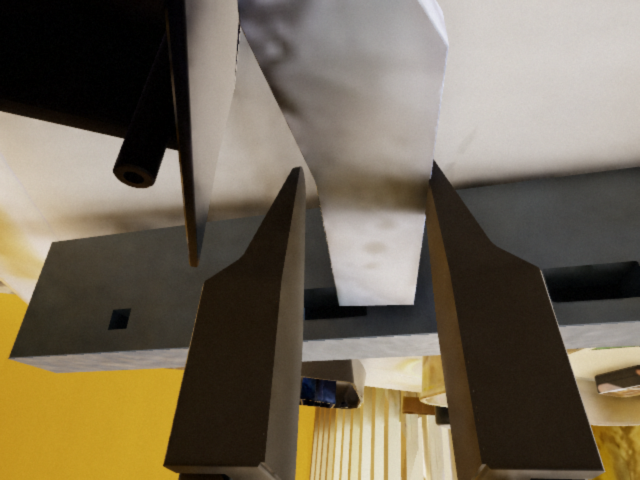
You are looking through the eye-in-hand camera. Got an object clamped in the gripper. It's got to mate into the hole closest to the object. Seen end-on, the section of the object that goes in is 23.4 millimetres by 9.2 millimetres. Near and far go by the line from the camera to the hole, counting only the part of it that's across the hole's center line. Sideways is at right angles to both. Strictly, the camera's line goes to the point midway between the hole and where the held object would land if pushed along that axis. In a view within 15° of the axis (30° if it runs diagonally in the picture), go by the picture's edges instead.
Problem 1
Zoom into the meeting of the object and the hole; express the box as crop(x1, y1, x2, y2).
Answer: crop(260, 40, 580, 360)
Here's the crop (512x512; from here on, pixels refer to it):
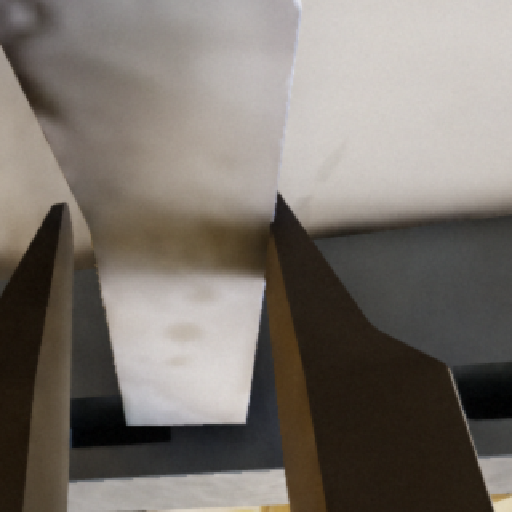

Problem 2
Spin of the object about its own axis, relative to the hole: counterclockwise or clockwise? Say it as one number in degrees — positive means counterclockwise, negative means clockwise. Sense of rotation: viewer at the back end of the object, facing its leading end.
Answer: -1

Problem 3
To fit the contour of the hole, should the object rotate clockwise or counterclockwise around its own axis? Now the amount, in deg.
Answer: counterclockwise, 1°

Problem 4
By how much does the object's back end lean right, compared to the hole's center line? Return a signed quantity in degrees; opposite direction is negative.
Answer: 6

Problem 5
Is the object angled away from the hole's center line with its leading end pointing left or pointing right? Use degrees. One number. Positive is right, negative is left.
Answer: -6

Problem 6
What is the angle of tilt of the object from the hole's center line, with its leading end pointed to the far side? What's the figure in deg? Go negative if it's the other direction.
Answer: 0

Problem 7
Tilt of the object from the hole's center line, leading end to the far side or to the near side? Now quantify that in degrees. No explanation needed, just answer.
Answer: 0°
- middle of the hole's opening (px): (108, 420)
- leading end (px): (184, 405)
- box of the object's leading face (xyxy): [125, 383, 246, 427]
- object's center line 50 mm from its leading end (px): (167, 244)
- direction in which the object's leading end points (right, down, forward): [0.15, 0.53, 0.83]
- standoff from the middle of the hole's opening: 2.2 mm
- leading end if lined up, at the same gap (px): (105, 416)
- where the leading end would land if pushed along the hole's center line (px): (185, 409)
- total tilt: 6°
